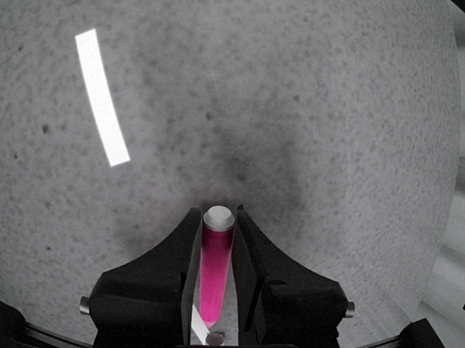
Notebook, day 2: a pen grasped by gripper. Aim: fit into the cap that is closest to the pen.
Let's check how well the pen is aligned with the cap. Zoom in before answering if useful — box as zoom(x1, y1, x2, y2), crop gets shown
zoom(150, 248, 250, 348)
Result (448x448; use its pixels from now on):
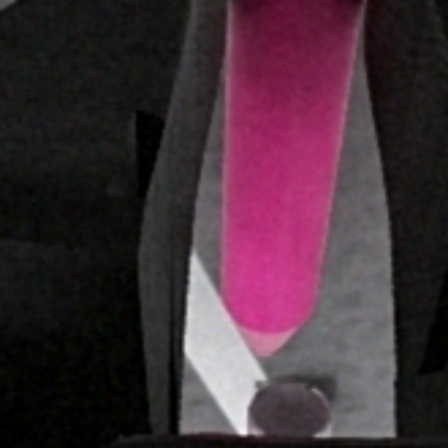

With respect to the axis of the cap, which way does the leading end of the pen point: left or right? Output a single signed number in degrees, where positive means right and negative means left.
-1

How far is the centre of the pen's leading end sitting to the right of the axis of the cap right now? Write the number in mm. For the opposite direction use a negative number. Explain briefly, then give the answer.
Leading end at (263, 350), cap at (289, 412)
Gap along the axis ≈ 16.9 mm
Pushed straight in, it lands at (261, 400)
Its miss has a component of 29.6 px left
Scale that way ≈ 5.3 px/mm
Offset = 29.6 / 5.3 = 5.6 mm
Final answer: -5.6

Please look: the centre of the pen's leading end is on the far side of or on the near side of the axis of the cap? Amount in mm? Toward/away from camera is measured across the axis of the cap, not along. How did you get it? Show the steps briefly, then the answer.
Leading end at (263, 350), cap at (289, 412)
Gap along the axis ≈ 16.9 mm
Pushed straight in, it lands at (261, 400)
Its miss has a component of 10.3 px to the far side
Scale that way ≈ 4.02 px/mm
Offset = 10.3 / 4.02 = 2.6 mm
Final answer: far side, 2.6 mm

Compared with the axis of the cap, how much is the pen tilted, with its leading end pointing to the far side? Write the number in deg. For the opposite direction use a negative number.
12

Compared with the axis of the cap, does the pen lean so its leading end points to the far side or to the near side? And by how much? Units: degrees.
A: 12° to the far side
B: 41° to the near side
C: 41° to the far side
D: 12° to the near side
A

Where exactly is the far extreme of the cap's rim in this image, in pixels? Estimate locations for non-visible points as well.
(291, 384)

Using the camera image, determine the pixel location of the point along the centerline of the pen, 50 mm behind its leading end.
(275, 209)

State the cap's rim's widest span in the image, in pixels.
76 px

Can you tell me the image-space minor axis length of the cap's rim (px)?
58 px

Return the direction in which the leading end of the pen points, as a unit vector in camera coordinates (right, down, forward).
[-0.11, 0.88, 0.47]

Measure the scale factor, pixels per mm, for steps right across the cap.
5.3
